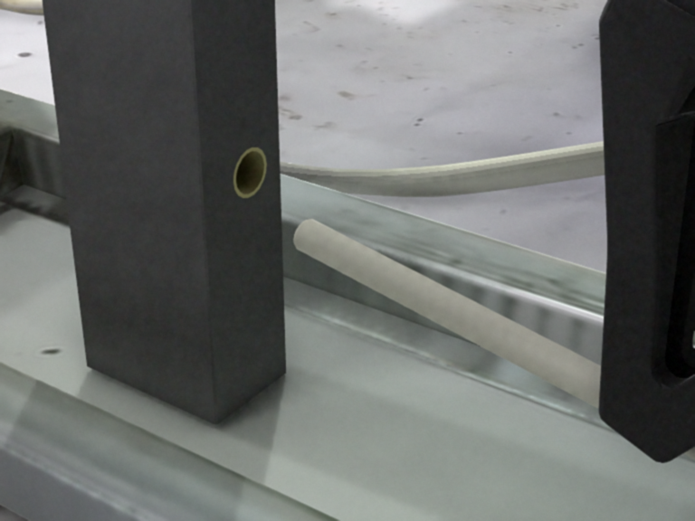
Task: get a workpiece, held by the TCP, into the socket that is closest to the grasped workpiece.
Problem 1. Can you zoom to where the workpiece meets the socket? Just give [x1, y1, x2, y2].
[170, 60, 440, 330]
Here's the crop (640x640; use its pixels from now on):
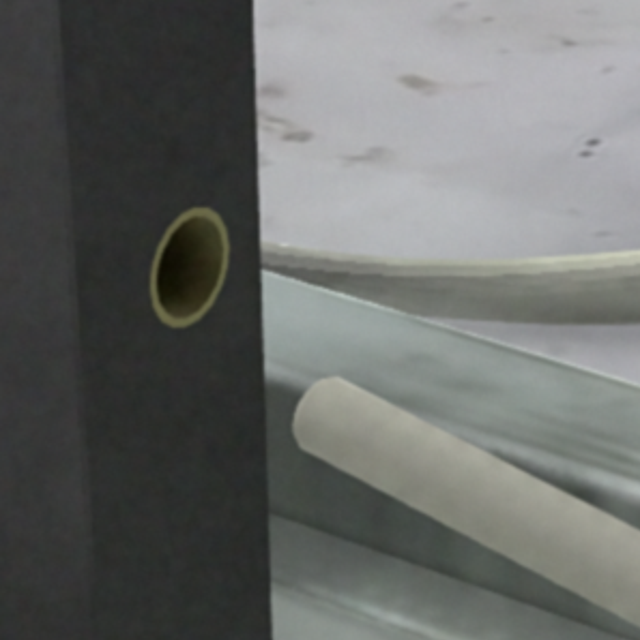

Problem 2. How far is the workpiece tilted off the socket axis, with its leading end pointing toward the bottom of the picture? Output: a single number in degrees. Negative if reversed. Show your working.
Leading end at (316, 411)
20 mm back along its center line: (493, 502)
If it were straight, that would be at (503, 474)
The difference has a component of 30.6 px toward the bottom of the picture
At about 11.69 px/mm, that's 30.6 / 11.69 = 2.6 mm
Its tail end leans asin(2.6 / 20) = 7° that way, so its leading end points toward the top of the picture
Answer: -7

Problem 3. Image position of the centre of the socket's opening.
(190, 267)

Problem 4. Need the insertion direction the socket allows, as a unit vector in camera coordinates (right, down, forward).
[-0.82, -0.28, 0.51]

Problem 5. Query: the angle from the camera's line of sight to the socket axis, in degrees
54°

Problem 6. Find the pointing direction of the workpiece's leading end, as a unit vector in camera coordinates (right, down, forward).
[-0.77, -0.40, 0.49]

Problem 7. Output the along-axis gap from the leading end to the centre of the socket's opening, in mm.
17.6 mm

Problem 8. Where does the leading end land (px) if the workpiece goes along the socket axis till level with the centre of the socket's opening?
(163, 359)

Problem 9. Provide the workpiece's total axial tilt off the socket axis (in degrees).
8°
